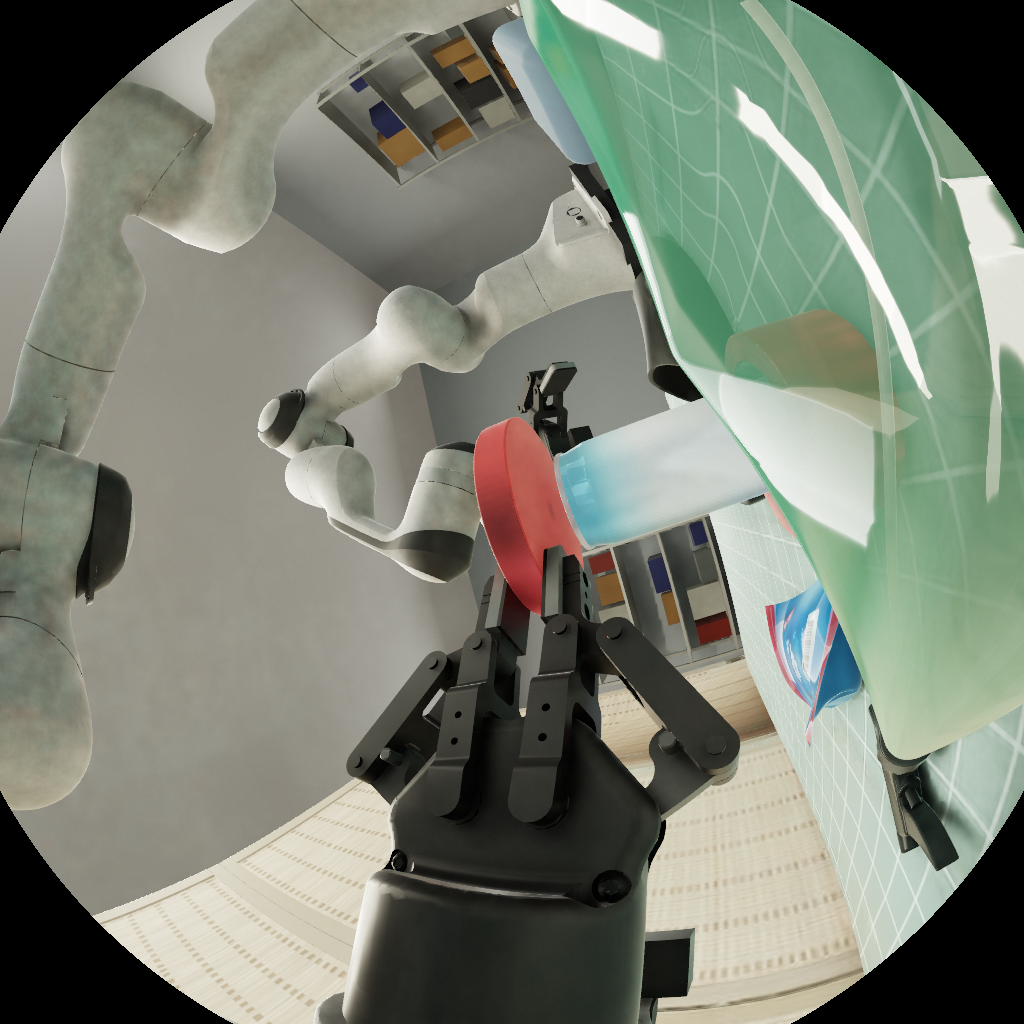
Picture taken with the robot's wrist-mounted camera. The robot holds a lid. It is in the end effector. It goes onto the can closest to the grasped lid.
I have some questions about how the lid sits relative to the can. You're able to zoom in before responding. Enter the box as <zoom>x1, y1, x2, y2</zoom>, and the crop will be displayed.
<zoom>400, 400, 670, 670</zoom>
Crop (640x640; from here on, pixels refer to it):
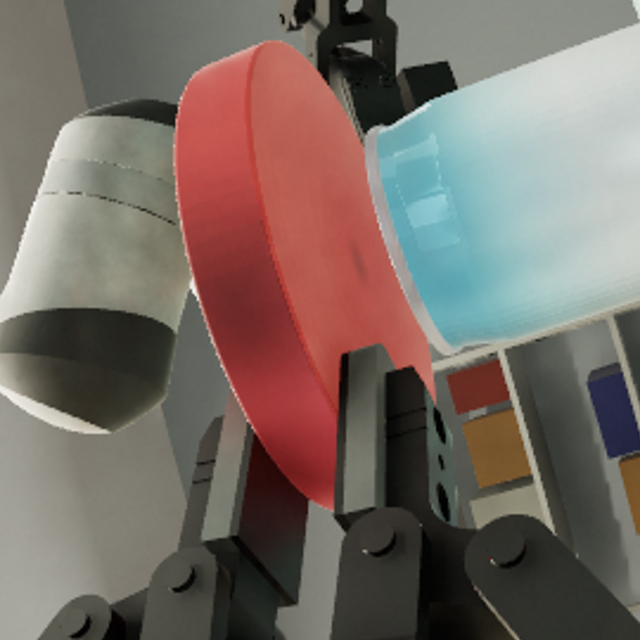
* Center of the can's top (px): (412, 240)
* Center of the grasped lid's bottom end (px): (358, 262)
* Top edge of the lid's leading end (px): (285, 41)
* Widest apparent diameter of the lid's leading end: 478 px
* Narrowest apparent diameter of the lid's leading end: 126 px
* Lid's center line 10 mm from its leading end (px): (314, 276)
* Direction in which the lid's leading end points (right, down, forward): [0.89, -0.30, -0.34]
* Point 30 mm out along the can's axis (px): (282, 285)
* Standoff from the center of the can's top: 11 mm
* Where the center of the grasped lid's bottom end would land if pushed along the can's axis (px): (408, 245)
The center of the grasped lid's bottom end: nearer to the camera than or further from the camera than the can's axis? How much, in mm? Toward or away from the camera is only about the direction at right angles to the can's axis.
Can't tell exactly from this view: probably between 11 mm nearer and 0 mm. I'd look again from closer, or from another side.
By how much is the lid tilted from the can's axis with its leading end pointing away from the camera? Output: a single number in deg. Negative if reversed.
0
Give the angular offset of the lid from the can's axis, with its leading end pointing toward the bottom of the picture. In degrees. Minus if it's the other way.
1
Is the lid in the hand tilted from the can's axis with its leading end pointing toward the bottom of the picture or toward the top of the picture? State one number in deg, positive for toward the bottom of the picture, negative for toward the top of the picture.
1
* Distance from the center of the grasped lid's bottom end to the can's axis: 5 mm
